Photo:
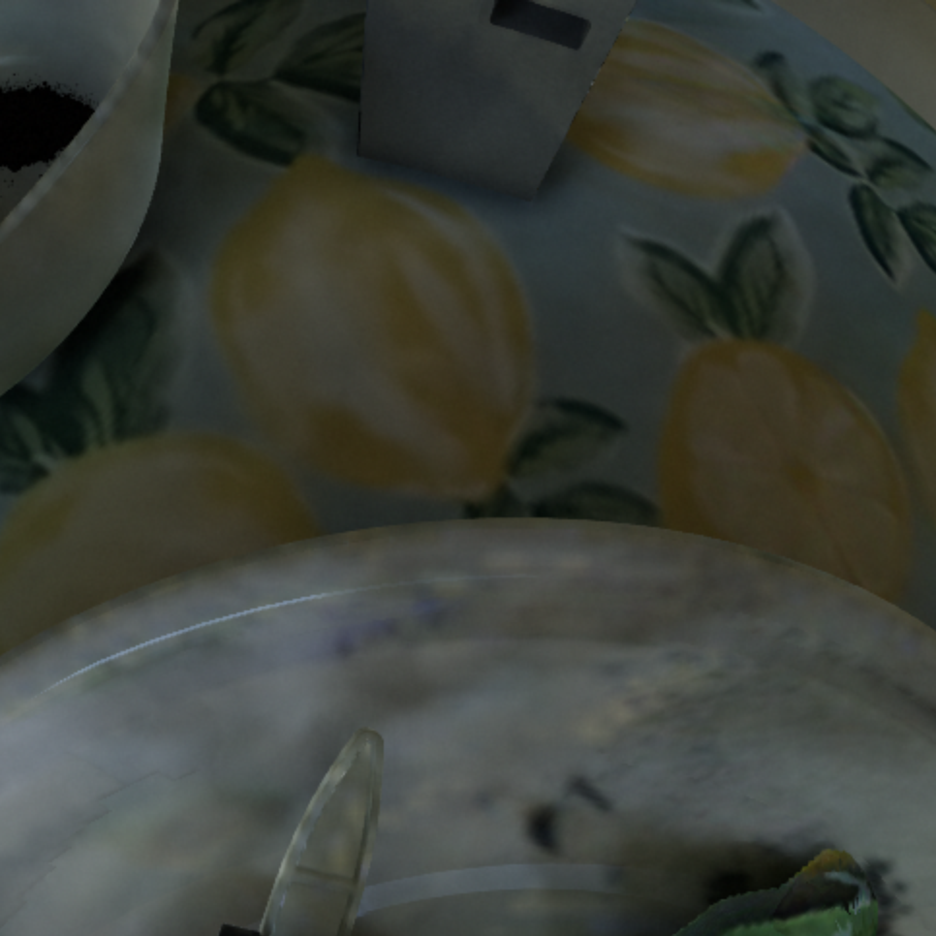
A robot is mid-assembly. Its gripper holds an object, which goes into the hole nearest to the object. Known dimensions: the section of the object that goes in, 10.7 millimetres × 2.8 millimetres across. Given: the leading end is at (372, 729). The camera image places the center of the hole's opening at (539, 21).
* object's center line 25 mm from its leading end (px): (314, 900)
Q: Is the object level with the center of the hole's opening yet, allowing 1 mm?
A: no
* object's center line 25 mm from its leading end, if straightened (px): (328, 902)
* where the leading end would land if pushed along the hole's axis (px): (565, 42)
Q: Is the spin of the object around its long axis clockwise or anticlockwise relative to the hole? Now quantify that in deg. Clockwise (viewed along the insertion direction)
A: clockwise, 10 deg
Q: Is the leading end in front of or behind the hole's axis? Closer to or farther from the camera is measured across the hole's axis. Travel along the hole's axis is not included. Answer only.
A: behind
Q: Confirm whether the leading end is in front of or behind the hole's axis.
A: behind
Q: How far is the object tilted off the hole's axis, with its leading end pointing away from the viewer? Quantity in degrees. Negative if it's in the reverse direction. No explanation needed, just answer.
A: 1
